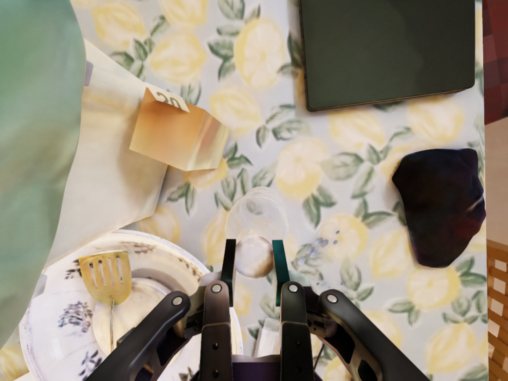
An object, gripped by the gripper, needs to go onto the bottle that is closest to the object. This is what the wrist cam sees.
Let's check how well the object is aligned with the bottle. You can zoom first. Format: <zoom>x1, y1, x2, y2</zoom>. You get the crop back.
<zoom>220, 200, 320, 300</zoom>
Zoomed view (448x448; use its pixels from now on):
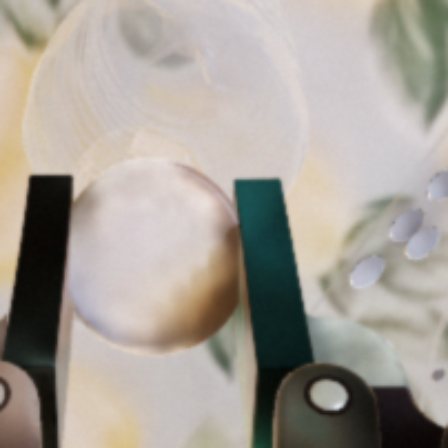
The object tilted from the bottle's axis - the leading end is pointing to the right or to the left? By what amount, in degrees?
2° left
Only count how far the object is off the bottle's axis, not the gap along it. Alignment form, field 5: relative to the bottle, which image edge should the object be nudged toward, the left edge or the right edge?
Left edge
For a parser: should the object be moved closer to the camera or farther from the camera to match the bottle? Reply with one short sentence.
It should be moved closer to the camera.
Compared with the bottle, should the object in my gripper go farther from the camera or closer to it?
It should go closer to the camera.
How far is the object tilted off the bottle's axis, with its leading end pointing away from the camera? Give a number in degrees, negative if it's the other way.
16
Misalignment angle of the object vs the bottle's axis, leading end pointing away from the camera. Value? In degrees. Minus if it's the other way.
16
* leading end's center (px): (152, 246)
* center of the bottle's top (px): (133, 215)
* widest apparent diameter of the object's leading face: 183 px
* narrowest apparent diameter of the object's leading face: 176 px
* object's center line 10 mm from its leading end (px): (153, 254)
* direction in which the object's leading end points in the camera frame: [-0.01, 0.15, 0.99]
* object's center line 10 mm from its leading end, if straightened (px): (147, 272)
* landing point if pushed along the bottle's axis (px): (156, 233)
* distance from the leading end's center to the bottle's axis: 4.6 mm
